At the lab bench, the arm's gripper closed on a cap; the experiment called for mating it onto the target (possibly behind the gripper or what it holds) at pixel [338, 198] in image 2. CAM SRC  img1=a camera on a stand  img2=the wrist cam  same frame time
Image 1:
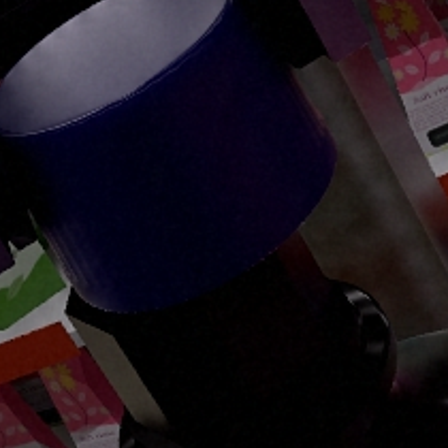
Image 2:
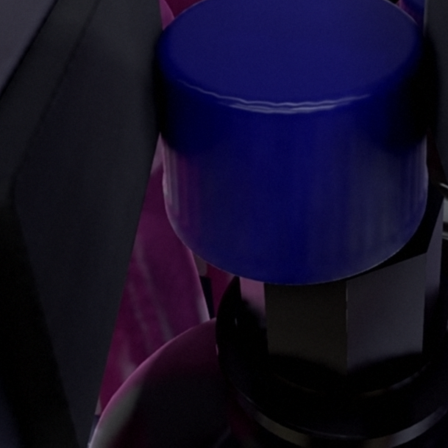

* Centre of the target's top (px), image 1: (168, 248)
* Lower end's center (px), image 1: (203, 208)
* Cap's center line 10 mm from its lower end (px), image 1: (153, 126)
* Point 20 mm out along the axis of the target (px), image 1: (67, 82)
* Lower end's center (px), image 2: (295, 184)
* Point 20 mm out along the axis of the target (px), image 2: (336, 37)
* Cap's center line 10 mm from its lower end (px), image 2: (292, 108)
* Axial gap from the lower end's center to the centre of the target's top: 0.002 m
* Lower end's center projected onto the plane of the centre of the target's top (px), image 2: (295, 198)
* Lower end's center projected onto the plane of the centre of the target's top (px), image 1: (211, 223)
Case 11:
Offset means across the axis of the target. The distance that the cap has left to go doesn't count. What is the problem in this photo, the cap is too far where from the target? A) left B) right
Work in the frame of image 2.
A
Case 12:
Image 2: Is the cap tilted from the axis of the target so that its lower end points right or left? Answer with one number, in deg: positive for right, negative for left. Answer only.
-0.4
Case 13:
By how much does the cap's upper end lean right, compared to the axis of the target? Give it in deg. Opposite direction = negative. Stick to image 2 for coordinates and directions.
0.4
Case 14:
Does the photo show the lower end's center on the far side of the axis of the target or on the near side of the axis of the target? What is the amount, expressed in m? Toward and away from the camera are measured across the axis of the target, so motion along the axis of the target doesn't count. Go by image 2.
0.000 m
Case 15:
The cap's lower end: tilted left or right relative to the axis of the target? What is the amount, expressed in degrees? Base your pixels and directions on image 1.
Right, 0.3 degrees
